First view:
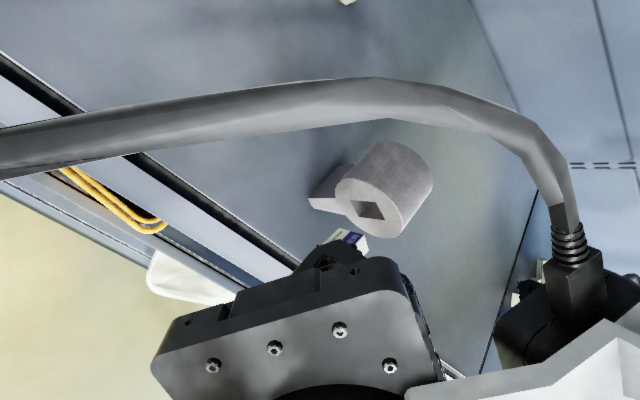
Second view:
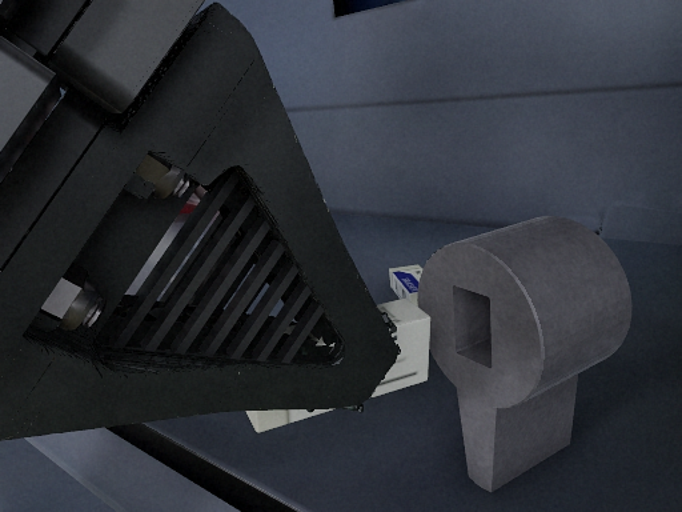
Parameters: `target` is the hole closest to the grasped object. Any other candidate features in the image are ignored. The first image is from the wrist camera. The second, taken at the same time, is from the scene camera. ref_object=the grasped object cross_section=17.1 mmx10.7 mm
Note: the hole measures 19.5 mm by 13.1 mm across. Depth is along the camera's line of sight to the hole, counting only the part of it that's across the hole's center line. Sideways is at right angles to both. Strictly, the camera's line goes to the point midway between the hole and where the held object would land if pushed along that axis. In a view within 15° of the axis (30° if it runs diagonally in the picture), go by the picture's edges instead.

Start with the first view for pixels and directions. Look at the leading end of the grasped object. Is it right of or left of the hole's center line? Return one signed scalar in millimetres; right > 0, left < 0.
4.2
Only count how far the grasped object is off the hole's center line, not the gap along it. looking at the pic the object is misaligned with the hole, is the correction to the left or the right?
to the left
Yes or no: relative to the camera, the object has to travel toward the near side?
No
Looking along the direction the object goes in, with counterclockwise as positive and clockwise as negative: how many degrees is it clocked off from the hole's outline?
-8°
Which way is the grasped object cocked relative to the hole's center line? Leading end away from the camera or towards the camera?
Away
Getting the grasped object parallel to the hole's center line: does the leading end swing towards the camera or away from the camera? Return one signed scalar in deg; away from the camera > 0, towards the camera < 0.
-6
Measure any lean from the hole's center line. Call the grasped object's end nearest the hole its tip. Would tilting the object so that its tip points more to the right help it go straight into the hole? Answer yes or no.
no
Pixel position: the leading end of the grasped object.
(353, 238)
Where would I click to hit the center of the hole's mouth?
(366, 209)
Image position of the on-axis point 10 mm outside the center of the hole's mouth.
(356, 222)
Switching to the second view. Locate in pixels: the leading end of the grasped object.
(417, 338)
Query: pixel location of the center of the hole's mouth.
(471, 326)
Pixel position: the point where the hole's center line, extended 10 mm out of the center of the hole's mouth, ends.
(442, 338)
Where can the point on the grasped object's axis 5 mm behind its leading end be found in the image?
(399, 343)
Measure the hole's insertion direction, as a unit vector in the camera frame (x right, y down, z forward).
[0.84, -0.23, 0.50]
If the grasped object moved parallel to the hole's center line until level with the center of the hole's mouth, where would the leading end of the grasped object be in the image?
(477, 314)
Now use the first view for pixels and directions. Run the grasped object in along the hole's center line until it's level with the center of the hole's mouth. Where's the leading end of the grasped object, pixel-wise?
(374, 213)
